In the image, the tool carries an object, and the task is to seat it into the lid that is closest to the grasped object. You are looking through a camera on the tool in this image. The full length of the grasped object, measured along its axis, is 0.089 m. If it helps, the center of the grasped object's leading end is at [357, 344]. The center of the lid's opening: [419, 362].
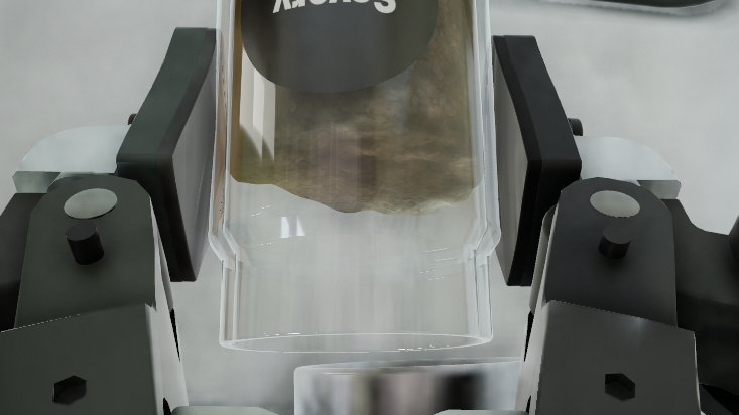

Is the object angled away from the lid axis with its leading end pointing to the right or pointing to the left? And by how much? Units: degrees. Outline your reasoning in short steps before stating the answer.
Leading end at [357, 344]
50 mm back along its center line: [354, 31]
If it were straight, that would be at [347, 20]
The difference has a component of 5.3 px to the right
At about 6.29 px/mm, that's 5.3 / 6.29 = 0.8 mm
Its rear end leans asin(0.8 / 50) = 1° that way, so its leading end points to the left
Answer: left, 1°

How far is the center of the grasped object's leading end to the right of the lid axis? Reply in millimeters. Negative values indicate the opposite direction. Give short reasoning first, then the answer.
Leading end at [357, 344], lid at [419, 362]
Gap along the axis ≈ 3.5 mm
Pushed straight in, it lands at [357, 369]
Its miss has a component of 60.6 px to the left
Scale that way ≈ 6.18 px/mm
Offset = 60.6 / 6.18 = 9.8 mm
Answer: -9.8

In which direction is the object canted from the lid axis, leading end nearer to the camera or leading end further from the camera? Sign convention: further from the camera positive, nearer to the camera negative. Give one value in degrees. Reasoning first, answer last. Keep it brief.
If it were straight, the object would be seen about 90° from end-on
It's seen about 94° from end-on
Its rear end leans 94 - 90 = 4° further from the camera, so its leading end points nearer to the camera
Answer: -4
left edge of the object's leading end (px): [222, 347]
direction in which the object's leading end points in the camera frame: [0.02, 0.97, -0.24]
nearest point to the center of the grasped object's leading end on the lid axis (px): [418, 342]
